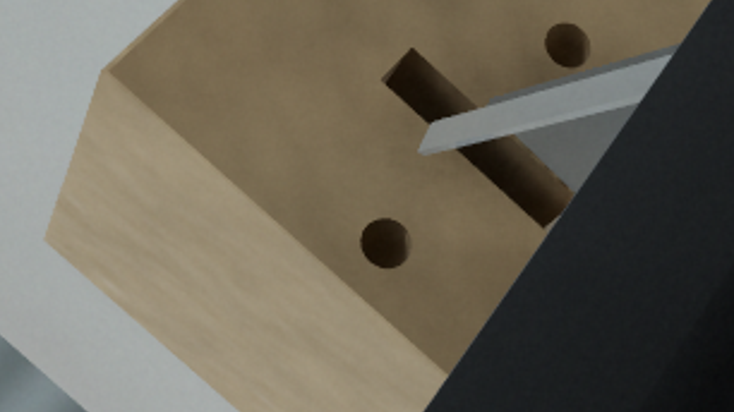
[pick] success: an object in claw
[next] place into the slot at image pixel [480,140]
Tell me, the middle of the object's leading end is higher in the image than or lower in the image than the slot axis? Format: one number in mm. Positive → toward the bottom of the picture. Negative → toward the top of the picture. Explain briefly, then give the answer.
Leading end at (518, 189), slot at (480, 140)
Gap along the axis ≈ 5.3 mm
Pushed straight in, it lands at (499, 206)
Its miss has a component of 63.5 px toward the bottom of the picture
Scale that way ≈ 10.65 px/mm
Offset = 63.5 / 10.65 = 6.0 mm
=> 6.0

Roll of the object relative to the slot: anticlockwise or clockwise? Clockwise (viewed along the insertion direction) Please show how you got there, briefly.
Across its leading end, its midline runs from (509, 208) to (527, 171)
Matched to the slot, that would run from (505, 204) to (531, 175)
So it's rolled about 17° anticlockwise
=> Anticlockwise

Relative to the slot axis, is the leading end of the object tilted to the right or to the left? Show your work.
Leading end at (518, 189)
10 mm back along its center line: (575, 178)
If it were straight, that would be at (557, 154)
The difference has a component of 20.2 px to the right
At about 11.68 px/mm, that's 20.2 / 11.68 = 1.7 mm
Its back end leans asin(1.7 / 10) = 10° that way, so its leading end points to the left
=> Left

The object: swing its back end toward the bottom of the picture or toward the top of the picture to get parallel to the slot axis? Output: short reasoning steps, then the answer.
Leading end at (518, 189)
10 mm back along its center line: (575, 178)
If it were straight, that would be at (557, 154)
The difference has a component of 20.6 px toward the bottom of the picture
At about 11.61 px/mm, that's 20.6 / 11.61 = 1.8 mm
Its back end leans asin(1.8 / 10) = 10° that way, so its leading end points toward the top of the picture
=> Up
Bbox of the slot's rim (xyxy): [380, 47, 578, 234]
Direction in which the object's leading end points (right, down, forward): [-0.54, 0.08, 0.84]
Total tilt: 14°
